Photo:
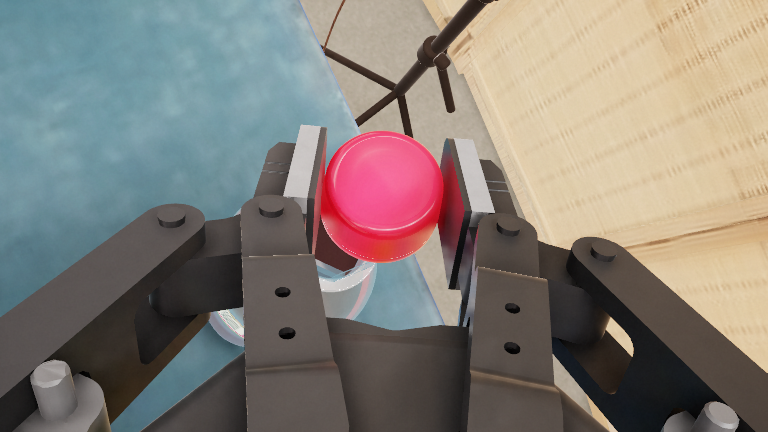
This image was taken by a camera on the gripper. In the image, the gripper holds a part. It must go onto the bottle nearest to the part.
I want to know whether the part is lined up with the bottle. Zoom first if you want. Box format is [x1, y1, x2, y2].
[260, 100, 460, 300]
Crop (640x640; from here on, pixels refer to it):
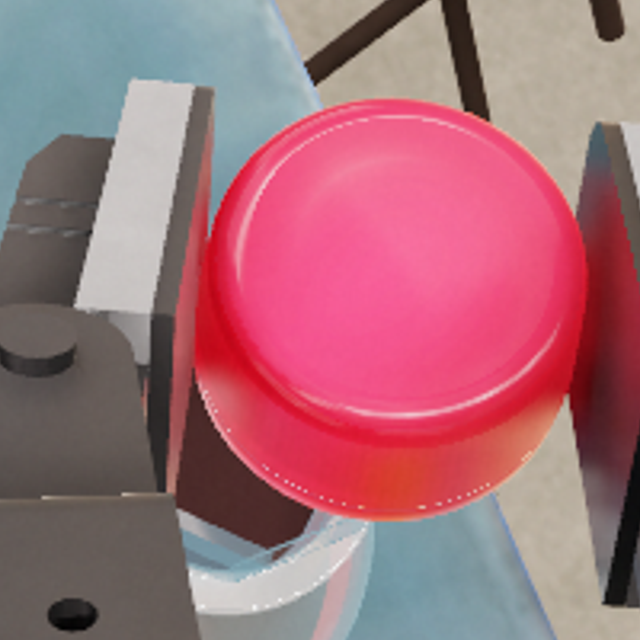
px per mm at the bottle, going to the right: 11.1
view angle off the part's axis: 23.1°
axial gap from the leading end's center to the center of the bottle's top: 10.3 mm
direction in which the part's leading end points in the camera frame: [-0.09, 0.37, 0.92]
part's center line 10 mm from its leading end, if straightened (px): [418, 317]
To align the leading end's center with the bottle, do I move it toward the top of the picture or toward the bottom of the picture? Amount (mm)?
4.7 mm down
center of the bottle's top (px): [268, 415]
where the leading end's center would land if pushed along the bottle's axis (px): [348, 367]
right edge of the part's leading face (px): [567, 340]
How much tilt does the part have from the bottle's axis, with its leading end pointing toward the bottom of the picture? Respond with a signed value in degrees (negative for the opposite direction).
9.9
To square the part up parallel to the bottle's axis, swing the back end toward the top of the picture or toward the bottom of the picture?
down
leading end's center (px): [382, 343]
